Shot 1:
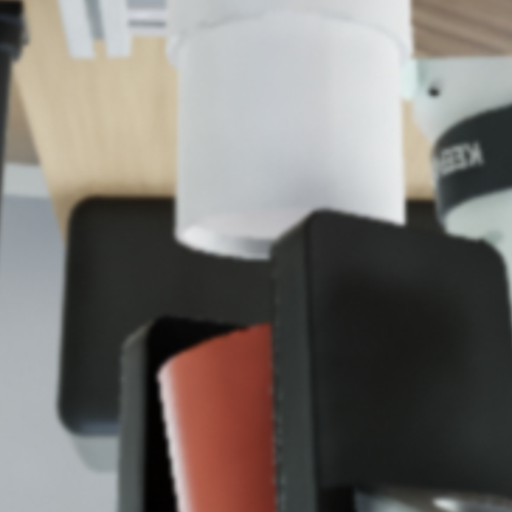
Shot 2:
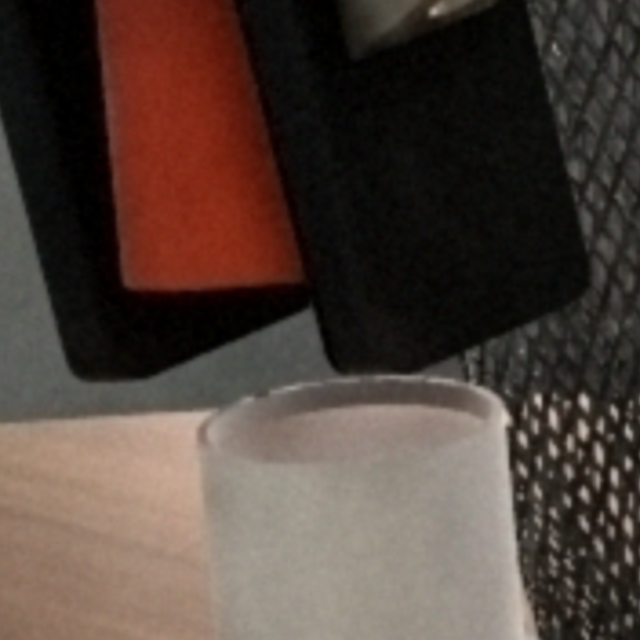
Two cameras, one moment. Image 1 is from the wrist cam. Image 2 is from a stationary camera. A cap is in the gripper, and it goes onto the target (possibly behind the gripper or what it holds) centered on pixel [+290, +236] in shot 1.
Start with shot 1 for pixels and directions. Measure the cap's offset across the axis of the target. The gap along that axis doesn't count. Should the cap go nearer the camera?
No

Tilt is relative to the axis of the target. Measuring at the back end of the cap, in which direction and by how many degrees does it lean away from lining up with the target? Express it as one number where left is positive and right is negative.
-10°

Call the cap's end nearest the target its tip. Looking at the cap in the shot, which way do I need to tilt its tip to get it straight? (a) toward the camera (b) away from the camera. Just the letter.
a

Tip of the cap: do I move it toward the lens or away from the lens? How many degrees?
Toward the lens, 4°

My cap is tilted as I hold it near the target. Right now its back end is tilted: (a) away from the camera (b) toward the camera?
b
